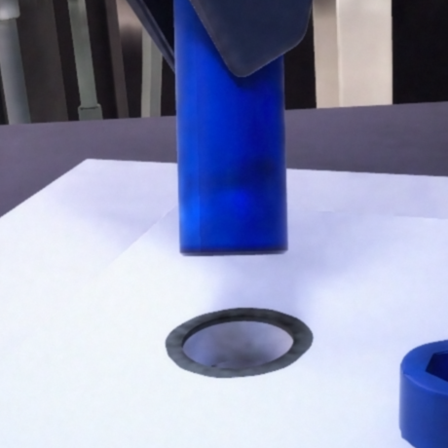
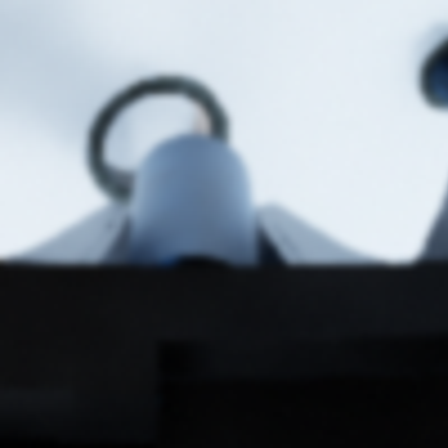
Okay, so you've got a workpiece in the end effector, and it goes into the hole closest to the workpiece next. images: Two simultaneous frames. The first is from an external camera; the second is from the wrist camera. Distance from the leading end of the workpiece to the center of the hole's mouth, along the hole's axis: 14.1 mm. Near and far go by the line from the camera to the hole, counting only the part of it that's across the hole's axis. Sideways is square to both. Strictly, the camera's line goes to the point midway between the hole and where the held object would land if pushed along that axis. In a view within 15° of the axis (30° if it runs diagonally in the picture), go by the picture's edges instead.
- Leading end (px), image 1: [233, 255]
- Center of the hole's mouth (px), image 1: [237, 340]
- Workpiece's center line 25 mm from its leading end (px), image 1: [229, 84]
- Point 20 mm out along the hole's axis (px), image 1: [228, 217]
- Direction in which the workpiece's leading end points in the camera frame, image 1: [0.02, 1.00, -0.01]
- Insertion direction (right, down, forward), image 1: [0.08, 0.92, 0.38]
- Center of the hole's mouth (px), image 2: [158, 145]
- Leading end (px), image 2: [192, 186]
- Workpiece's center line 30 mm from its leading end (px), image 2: [192, 261]
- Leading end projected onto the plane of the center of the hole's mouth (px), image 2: [160, 142]
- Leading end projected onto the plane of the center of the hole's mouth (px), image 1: [240, 340]
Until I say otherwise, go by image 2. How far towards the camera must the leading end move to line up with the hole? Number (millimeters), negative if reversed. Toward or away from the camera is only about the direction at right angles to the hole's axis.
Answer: 0
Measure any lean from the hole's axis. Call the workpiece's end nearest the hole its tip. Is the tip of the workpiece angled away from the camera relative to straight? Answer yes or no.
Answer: yes
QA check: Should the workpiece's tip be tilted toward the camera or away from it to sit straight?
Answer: The tip should be tilted 21° toward the camera.
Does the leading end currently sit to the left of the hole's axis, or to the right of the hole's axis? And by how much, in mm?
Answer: 0 mm
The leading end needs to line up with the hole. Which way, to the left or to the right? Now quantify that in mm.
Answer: 0 mm
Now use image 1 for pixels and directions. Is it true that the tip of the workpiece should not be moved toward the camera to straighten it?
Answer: Yes
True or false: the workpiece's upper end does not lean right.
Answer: false
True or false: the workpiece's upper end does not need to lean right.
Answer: true
